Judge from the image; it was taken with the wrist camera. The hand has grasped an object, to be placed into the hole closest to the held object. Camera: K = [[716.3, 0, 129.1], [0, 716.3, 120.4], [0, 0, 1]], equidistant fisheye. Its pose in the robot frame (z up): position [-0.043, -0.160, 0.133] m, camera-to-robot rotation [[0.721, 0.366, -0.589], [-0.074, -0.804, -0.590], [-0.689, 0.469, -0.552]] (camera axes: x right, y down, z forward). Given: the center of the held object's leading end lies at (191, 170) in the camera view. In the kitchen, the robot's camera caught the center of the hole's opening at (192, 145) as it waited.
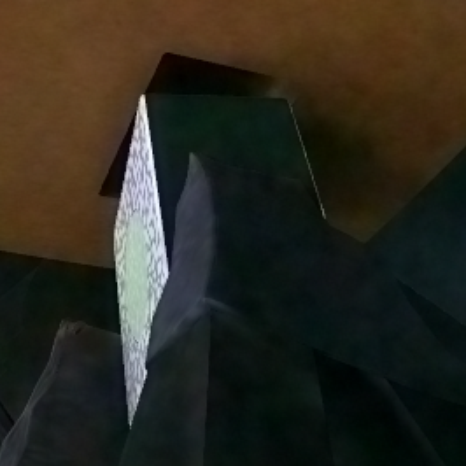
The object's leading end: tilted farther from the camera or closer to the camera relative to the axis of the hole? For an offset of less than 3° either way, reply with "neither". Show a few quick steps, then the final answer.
Leading end at (191, 170)
10 mm back along its center line: (201, 224)
If it were straight, that would be at (193, 226)
The difference has a component of 1.0 px closer to the camera
At about 3.44 px/mm, that's 1.0 / 3.44 = 0.3 mm
Its tail end leans asin(0.3 / 10) = 2° that way, so its leading end points farther from the camera
=> neither
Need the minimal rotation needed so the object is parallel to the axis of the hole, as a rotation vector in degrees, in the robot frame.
[0, -6, -2]
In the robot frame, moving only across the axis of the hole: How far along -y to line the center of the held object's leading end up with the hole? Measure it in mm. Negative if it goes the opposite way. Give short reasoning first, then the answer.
Move right ≈ 0.2 mm, along [0.75, 0.01, -0.66]
Move farther from the camera ≈ 0.1 mm, along [-0.16, -0.97, -0.20]
y: 0.2 × 0.01 + 0.1 × -0.97 = -0.1 mm
=> 0.1
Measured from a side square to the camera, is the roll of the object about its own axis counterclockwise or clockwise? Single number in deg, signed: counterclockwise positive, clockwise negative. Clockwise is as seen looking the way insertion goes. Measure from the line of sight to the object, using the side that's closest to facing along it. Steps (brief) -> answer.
Across its leading end, its midline runs from (124, 170) to (256, 171)
Square to the camera, that would run from (125, 182) to (258, 158)
So it's rolled about 17° clockwise
=> -17
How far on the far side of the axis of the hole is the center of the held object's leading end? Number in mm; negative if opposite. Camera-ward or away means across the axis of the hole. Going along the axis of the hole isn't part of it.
-0.1
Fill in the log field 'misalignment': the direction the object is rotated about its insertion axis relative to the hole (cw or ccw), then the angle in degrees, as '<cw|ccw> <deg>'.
ccw 9
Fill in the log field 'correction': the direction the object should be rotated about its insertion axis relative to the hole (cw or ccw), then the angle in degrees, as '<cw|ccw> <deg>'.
cw 9
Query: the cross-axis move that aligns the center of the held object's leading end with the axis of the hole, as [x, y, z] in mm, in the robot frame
[0.2, -0.1, -0.2]
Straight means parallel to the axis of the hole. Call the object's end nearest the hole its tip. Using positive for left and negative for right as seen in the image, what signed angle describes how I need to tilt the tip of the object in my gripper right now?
-6°
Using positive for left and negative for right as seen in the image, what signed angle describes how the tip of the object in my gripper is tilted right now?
6°
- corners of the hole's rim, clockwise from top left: (163, 51), (306, 84), (212, 214), (96, 195)
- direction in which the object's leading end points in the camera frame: [-0.08, -0.75, 0.66]
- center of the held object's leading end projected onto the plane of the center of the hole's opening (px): (190, 145)
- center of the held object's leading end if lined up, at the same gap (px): (193, 171)
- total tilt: 6°
